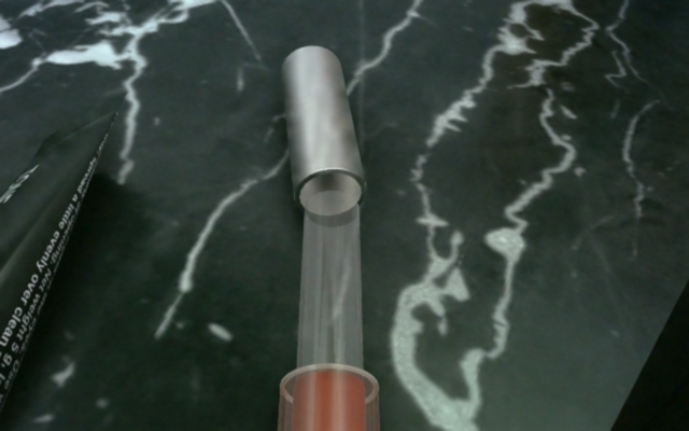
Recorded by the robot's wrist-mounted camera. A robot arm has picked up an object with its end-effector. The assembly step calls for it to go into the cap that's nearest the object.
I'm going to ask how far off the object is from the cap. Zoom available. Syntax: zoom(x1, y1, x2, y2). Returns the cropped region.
zoom(150, 80, 420, 350)
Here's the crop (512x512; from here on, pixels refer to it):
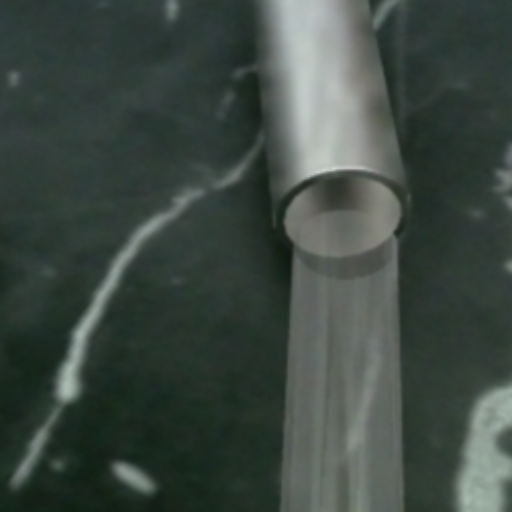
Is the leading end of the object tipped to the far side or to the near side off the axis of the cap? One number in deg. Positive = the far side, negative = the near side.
1
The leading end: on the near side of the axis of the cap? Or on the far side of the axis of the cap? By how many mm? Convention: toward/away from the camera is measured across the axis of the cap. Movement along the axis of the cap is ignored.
far side, 2.1 mm
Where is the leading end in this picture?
(345, 245)
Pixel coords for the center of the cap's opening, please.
(342, 218)
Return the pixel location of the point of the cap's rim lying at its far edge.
(348, 256)
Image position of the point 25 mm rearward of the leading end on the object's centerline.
(342, 457)
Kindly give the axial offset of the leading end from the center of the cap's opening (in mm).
1.8 mm
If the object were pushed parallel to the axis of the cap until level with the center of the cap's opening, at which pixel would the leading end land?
(343, 231)
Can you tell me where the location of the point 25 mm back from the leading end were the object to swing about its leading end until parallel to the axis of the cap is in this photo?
(377, 456)
